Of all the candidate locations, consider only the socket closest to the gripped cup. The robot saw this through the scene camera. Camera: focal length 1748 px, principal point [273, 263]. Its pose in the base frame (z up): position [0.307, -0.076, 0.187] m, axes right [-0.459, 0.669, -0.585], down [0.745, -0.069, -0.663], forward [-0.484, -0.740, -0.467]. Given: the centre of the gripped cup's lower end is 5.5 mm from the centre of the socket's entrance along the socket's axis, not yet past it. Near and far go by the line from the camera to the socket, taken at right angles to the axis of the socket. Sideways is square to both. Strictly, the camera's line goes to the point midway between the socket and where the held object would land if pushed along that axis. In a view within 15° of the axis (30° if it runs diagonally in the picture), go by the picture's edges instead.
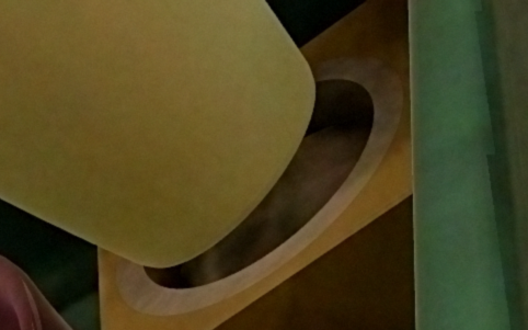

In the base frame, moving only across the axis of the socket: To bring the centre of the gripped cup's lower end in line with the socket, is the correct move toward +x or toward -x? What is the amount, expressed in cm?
0.04 cm -x

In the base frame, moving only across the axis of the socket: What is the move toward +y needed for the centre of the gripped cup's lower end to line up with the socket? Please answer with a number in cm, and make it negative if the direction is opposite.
0.39

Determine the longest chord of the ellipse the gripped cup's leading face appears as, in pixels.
256

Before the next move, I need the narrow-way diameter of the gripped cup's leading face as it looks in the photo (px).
102

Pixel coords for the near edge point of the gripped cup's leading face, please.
[261, 208]

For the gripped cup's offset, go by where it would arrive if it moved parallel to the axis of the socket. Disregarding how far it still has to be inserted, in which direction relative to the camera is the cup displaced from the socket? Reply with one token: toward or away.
away

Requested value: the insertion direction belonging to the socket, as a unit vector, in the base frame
[0.00, 0.00, -1.00]

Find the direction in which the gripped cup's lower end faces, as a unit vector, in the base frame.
[-0.11, 0.09, -0.99]

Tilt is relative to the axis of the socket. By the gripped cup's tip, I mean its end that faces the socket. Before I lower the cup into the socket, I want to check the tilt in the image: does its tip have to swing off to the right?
No

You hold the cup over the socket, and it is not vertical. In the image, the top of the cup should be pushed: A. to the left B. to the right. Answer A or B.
B

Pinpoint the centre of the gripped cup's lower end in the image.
[225, 165]

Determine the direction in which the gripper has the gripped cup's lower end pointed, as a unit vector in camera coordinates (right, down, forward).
[0.69, 0.57, 0.45]

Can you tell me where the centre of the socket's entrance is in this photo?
[254, 180]

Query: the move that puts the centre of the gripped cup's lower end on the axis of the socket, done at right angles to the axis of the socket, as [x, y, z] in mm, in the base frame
[-0.4, 3.9, 0.0]

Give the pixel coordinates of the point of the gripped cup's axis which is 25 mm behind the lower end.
[137, 91]

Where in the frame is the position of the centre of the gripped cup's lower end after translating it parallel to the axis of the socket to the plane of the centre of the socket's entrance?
[241, 184]
